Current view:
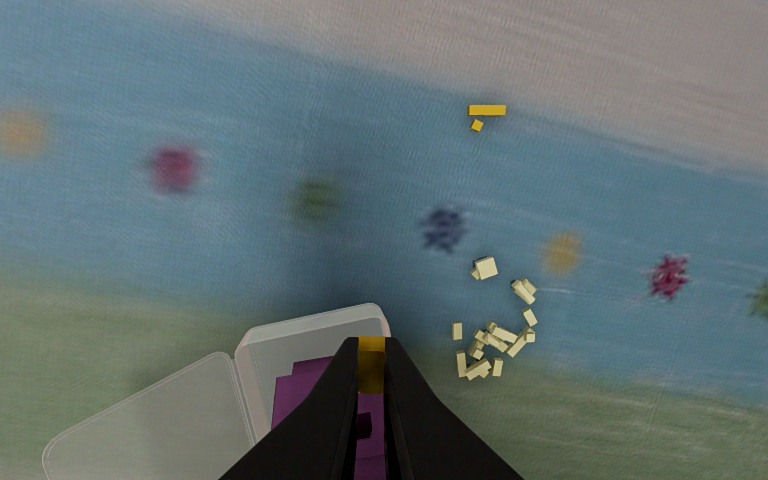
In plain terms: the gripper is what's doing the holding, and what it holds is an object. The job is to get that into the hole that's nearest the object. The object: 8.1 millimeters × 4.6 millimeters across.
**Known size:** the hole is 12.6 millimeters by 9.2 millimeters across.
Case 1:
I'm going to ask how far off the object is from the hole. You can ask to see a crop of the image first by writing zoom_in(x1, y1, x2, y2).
zoom_in(290, 280, 490, 480)
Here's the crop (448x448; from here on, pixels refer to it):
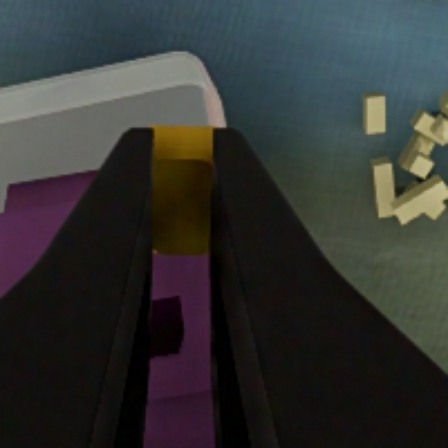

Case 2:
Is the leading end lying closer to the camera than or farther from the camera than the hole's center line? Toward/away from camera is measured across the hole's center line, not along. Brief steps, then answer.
Leading end at (181, 243), hole at (138, 330)
Gap along the axis ≈ 24.1 mm
Pushed straight in, it lands at (198, 372)
Its miss has a component of 53.5 px closer to the camera
Scale that way ≈ 6.49 px/mm
Offset = 53.5 / 6.49 = 8.2 mm
Answer: closer

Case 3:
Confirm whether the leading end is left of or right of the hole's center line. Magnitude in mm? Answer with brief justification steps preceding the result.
Leading end at (181, 243), hole at (138, 330)
Gap along the axis ≈ 24.1 mm
Pushed straight in, it lands at (198, 372)
Its miss has a component of 53.7 px right
Scale that way ≈ 7.48 px/mm
Offset = 53.7 / 7.48 = 7.2 mm
Answer: 7.2 mm right

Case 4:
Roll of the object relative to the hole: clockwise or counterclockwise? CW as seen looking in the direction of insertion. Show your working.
Across its leading end, its midline runs from (147, 243) to (215, 244)
Matched to the hole, that would run from (147, 246) to (215, 240)
So it's rolled about 8° clockwise
Answer: clockwise

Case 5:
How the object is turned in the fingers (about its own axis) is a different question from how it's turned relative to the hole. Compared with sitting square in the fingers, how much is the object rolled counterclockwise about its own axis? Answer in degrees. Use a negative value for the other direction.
-1

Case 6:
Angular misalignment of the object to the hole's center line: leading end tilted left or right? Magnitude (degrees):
6 degrees left

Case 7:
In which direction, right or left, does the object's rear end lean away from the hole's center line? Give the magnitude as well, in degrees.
6 degrees right
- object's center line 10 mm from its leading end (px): (182, 181)
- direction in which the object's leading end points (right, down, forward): [-0.03, 0.88, 0.48]
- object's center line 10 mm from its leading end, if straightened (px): (173, 182)
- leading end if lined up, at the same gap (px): (116, 204)
